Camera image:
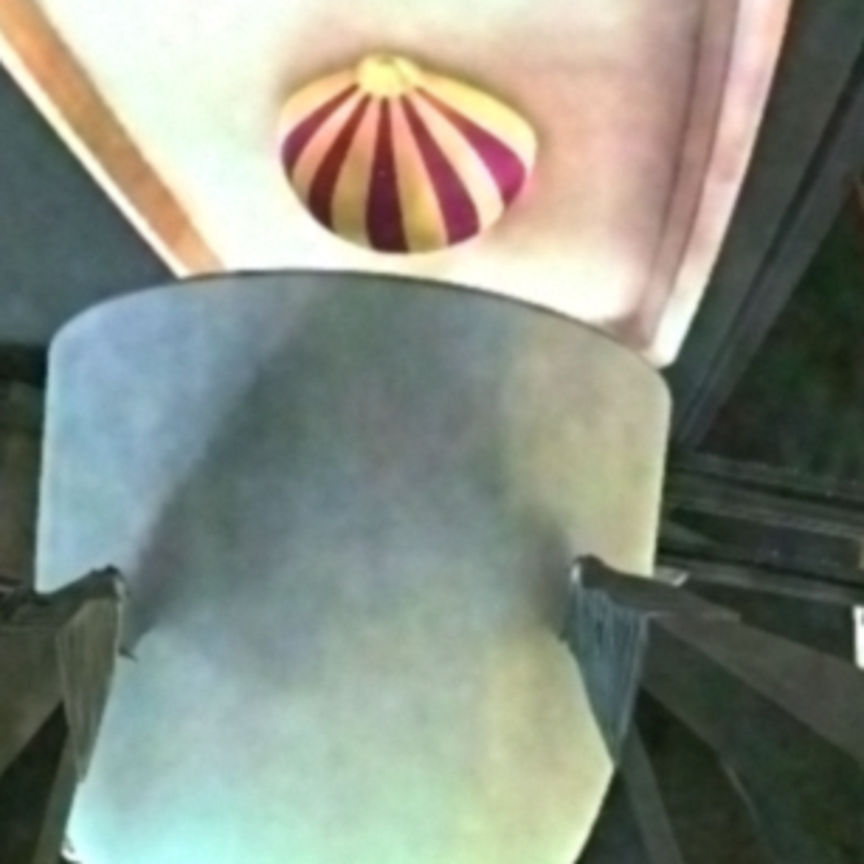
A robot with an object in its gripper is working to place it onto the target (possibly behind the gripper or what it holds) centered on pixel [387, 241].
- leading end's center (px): (359, 388)
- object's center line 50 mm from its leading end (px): (337, 633)
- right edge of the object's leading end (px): (652, 422)
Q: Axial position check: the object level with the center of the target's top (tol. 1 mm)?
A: no
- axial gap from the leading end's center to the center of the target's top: 33.1 mm
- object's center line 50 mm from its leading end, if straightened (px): (315, 630)
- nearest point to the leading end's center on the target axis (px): (361, 386)
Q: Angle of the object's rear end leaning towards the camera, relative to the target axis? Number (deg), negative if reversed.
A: 0
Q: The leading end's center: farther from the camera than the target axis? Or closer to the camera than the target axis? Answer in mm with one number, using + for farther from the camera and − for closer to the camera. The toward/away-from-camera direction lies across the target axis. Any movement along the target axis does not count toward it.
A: 1.8
